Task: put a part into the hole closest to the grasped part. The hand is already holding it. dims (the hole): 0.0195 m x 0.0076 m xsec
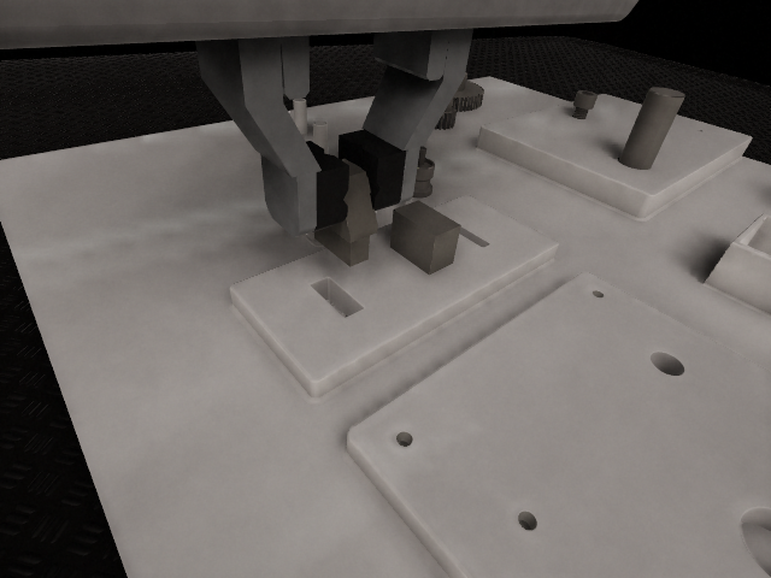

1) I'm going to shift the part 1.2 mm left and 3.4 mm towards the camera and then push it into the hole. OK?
Yes. It's already straight, so go ahead.
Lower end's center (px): (340, 248)
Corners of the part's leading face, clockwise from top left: (314, 238), (332, 231), (368, 259), (350, 267)
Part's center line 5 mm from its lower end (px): (340, 234)
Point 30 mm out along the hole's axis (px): (336, 213)
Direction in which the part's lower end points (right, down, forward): [-0.08, 0.77, 0.63]
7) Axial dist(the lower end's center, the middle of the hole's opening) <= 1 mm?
No
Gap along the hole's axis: 15.9 mm
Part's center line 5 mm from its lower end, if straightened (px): (340, 234)
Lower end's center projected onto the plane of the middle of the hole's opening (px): (340, 288)
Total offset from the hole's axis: 3.7 mm
